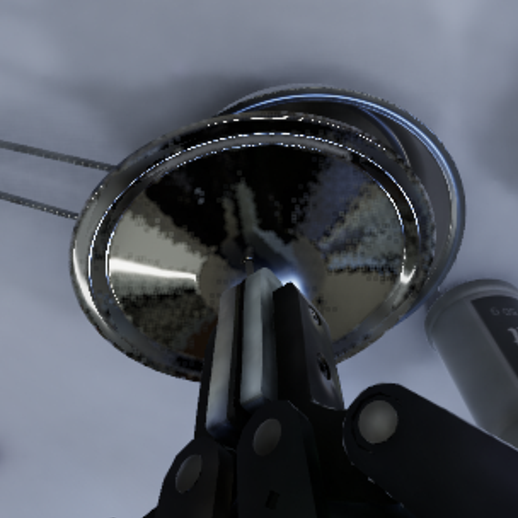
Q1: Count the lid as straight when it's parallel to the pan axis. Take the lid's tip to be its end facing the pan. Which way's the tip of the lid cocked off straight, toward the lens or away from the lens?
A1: Toward
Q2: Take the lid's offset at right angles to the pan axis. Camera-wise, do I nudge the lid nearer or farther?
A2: farther
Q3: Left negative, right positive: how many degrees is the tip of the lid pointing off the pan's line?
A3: -3.0°
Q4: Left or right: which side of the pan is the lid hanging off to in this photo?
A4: left
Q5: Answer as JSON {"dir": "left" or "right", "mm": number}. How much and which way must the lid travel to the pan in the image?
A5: {"dir": "right", "mm": 11}
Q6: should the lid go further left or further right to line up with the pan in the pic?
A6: further right
